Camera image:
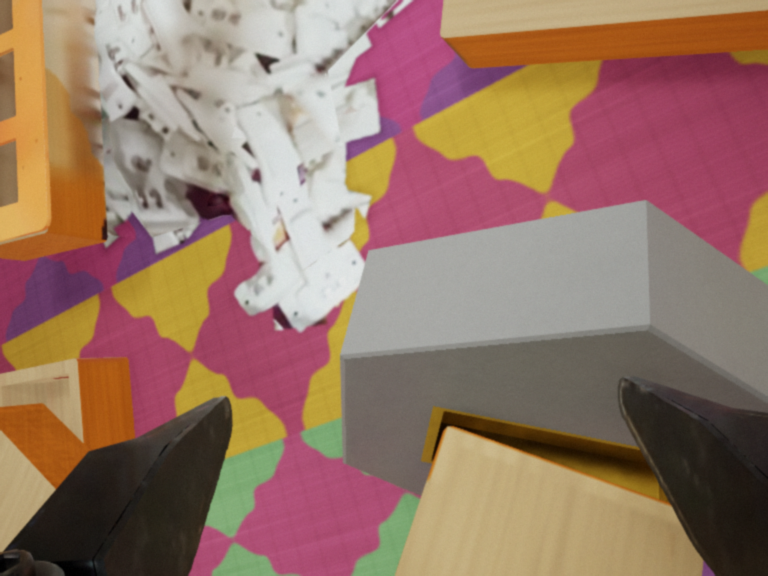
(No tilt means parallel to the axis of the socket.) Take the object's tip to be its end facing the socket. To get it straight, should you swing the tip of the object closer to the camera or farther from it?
farther
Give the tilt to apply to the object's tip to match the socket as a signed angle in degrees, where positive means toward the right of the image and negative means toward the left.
-9°
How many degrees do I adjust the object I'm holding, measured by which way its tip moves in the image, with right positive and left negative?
-9°
